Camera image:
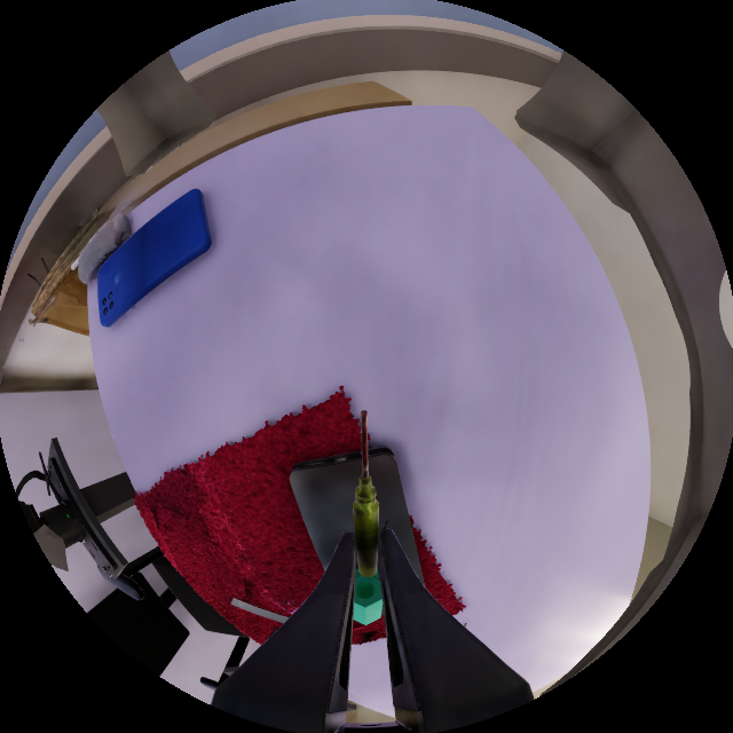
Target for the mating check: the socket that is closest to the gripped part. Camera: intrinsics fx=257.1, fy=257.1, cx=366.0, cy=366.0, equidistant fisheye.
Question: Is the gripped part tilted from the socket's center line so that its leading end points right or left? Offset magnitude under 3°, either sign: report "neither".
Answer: neither

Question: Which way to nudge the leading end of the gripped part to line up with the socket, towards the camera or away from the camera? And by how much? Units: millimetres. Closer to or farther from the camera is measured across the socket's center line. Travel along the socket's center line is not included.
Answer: Towards, 2.2 mm

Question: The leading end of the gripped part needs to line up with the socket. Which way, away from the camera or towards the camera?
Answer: Towards

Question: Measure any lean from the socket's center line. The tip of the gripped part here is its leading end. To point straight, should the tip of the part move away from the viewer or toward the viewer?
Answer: away

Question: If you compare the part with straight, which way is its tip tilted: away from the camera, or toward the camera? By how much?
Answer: Toward the camera, 4 degrees
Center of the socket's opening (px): (364, 590)
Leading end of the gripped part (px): (367, 570)
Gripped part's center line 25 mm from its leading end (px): (367, 541)
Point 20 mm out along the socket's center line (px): (364, 576)
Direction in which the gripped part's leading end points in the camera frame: [0.02, 0.96, 0.27]
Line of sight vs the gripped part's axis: 29°
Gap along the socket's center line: 21.6 mm
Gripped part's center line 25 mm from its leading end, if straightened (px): (367, 544)
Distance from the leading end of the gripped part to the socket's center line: 2.7 mm
